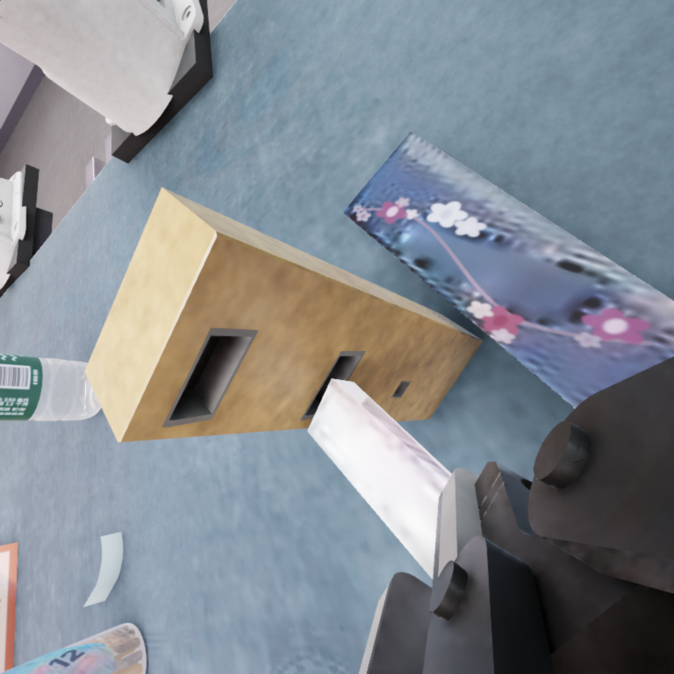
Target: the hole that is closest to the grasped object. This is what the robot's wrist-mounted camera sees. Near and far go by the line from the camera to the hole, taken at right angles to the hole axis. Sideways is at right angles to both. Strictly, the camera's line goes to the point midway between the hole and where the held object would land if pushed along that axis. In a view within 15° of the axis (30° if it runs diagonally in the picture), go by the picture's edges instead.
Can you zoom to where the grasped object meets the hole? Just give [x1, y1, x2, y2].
[220, 290, 520, 590]
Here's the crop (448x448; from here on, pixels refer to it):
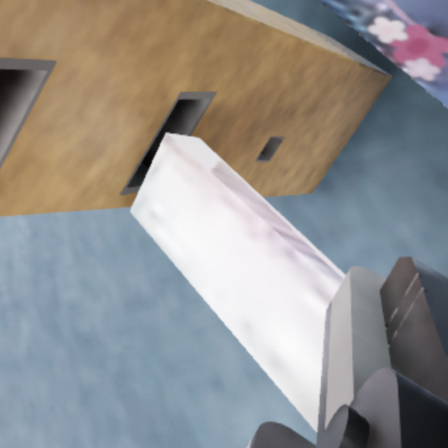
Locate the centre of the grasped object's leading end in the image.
[160, 172]
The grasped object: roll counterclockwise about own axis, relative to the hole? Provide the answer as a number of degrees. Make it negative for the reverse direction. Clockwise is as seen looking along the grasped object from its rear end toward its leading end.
1
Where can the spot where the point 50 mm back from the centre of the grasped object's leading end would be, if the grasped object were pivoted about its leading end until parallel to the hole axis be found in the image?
[341, 354]
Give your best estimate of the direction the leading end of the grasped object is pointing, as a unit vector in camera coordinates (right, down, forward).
[-0.50, -0.39, 0.77]
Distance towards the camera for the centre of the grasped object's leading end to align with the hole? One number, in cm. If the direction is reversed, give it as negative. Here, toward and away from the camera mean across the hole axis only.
-0.08
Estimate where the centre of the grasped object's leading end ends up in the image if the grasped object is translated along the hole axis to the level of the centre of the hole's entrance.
[149, 161]
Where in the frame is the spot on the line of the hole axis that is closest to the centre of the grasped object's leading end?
[180, 154]
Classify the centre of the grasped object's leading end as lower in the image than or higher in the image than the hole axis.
lower
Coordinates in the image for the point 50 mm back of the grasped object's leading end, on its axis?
[318, 341]
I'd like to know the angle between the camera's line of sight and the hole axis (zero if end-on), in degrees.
60°
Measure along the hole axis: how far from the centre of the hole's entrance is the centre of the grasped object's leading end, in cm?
0.41 cm
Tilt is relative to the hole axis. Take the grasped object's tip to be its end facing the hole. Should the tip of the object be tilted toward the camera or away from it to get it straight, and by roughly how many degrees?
Toward the camera, 16°
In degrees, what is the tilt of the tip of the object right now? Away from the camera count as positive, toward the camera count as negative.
+16°
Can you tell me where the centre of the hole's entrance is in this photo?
[168, 143]
